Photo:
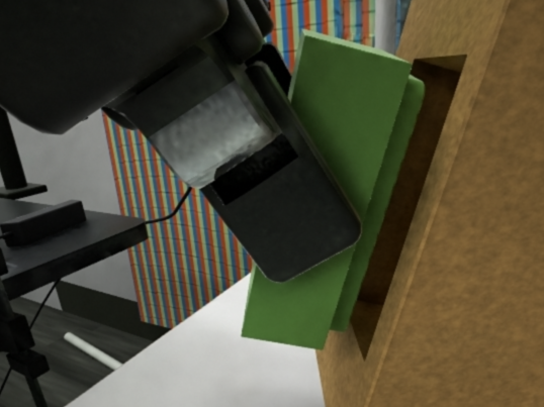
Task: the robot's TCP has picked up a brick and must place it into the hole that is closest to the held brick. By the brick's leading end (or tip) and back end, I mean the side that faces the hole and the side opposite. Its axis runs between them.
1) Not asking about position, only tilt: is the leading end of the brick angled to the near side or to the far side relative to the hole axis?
Near side
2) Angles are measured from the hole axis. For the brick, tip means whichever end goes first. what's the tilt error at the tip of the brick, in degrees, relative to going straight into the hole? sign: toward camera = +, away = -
+1.6°
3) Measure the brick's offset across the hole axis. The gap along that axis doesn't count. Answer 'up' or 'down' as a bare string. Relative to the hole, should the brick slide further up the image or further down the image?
up
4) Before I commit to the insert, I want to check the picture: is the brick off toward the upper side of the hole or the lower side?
It's off toward the lower side in the picture.
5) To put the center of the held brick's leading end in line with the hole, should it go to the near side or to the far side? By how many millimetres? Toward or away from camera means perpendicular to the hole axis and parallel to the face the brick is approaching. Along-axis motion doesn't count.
Near side, 2.2 mm
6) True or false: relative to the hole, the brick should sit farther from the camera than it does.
False
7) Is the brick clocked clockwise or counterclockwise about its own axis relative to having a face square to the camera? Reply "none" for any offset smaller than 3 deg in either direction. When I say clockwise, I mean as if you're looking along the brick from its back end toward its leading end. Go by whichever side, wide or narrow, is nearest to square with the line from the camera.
Clockwise
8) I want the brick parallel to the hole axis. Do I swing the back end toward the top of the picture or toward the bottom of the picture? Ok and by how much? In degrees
Up, 0.6 deg
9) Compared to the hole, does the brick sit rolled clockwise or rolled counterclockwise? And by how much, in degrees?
Clockwise, 6.8 deg
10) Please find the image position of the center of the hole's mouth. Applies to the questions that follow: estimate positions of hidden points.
(390, 204)
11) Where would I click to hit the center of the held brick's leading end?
(371, 204)
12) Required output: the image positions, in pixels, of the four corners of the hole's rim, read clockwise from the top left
(414, 58), (467, 54), (364, 362), (342, 297)
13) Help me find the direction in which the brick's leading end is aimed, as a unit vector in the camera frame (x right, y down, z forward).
[0.97, 0.19, 0.15]
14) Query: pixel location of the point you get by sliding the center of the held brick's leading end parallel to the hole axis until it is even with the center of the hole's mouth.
(386, 208)
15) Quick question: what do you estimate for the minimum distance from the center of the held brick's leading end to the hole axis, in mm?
2.4 mm
